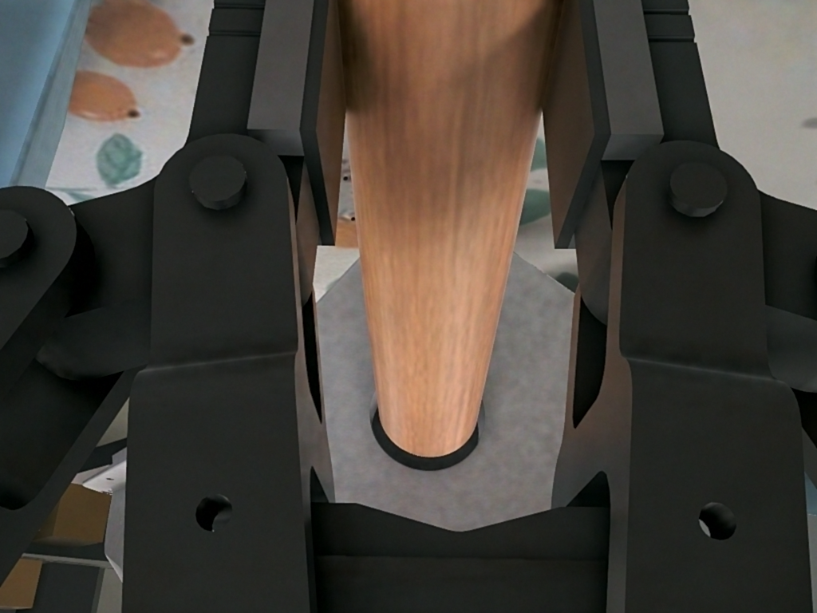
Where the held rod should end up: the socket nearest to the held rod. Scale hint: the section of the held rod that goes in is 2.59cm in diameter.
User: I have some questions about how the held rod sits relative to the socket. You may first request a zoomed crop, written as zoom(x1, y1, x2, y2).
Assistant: zoom(270, 223, 660, 613)
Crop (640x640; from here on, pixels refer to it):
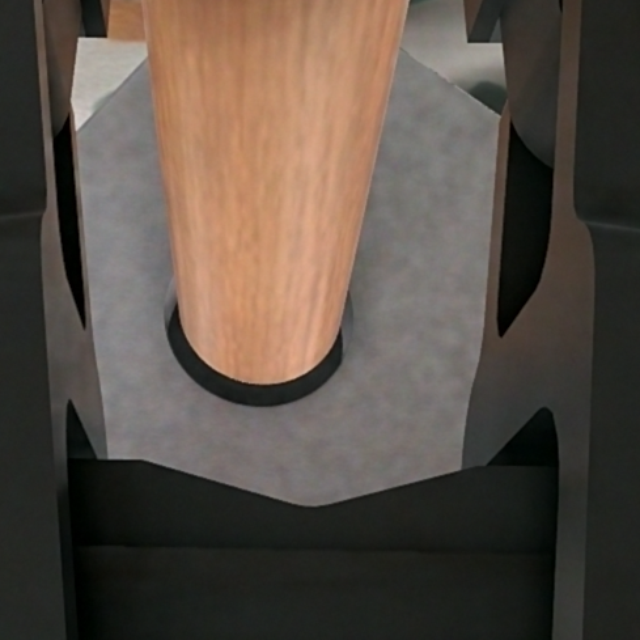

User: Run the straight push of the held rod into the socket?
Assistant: No. Swing the held rod's rear end 2° to the right and 7° toward the viewer, pivoting on its leading end. Then guide it straight in.

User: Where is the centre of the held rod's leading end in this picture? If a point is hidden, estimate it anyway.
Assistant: (260, 308)

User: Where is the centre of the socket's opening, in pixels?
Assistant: (258, 313)

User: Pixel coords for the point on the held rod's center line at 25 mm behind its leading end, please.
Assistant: (264, 235)

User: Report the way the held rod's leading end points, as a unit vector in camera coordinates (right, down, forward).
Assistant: [0.00, 0.53, 0.85]

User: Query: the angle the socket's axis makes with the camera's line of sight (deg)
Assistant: 17

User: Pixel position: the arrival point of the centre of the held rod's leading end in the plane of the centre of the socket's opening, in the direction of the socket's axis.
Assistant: (259, 315)

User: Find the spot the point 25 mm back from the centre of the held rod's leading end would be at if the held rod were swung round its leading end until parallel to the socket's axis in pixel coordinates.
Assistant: (267, 255)

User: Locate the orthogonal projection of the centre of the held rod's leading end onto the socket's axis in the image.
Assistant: (259, 306)
